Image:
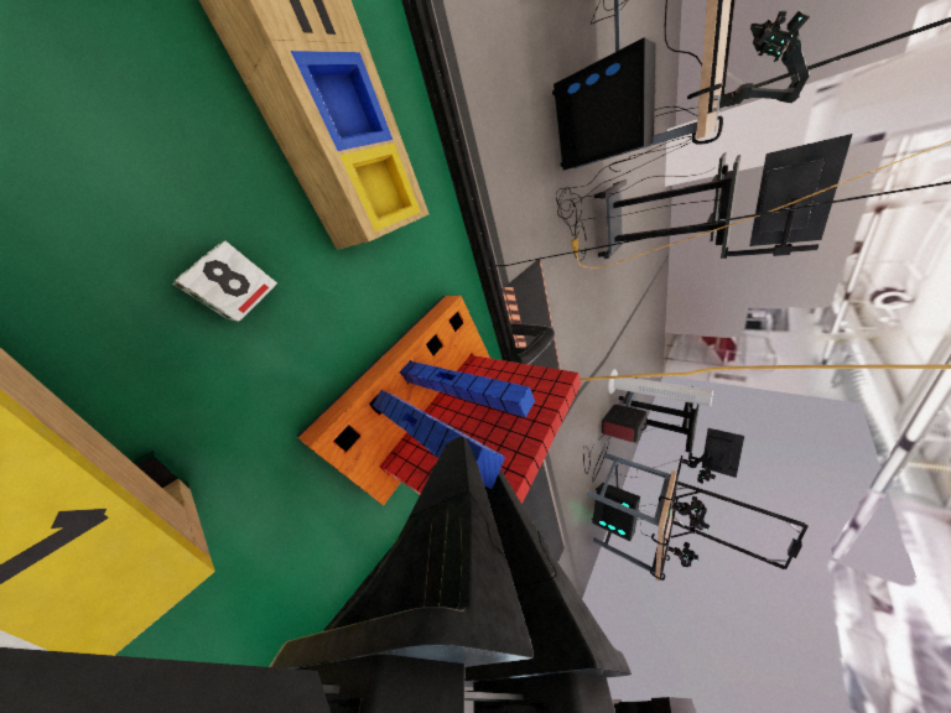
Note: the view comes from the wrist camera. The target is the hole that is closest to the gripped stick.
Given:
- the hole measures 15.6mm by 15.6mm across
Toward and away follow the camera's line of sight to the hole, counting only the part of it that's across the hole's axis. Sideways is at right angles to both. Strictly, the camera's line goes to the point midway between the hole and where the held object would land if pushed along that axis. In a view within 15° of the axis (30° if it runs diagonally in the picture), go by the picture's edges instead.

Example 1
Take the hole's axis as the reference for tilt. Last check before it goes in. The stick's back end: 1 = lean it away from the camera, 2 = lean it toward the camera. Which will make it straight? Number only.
1
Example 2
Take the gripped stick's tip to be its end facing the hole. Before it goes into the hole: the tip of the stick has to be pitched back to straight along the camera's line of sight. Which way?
Toward the lens
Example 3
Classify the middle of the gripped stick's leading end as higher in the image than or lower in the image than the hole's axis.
Higher
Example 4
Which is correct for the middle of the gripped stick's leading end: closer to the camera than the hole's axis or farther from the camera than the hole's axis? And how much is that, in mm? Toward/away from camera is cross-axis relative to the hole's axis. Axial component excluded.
Closer, 1.7 mm
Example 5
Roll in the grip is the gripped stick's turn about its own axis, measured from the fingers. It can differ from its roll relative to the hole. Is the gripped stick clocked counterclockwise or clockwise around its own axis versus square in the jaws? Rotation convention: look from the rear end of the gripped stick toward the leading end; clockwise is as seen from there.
Counterclockwise
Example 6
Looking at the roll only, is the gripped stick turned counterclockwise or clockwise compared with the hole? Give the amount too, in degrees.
Counterclockwise, 22 degrees
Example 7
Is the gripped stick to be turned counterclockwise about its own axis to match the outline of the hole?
No
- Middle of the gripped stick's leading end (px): (384, 400)
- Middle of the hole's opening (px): (381, 402)
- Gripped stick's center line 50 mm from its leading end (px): (407, 415)
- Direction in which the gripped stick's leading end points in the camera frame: [-0.56, -0.07, 0.83]
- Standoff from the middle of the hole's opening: 4.7 mm
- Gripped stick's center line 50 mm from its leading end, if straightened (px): (424, 416)
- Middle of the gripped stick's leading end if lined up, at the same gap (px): (384, 404)
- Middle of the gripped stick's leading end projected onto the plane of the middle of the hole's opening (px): (381, 399)
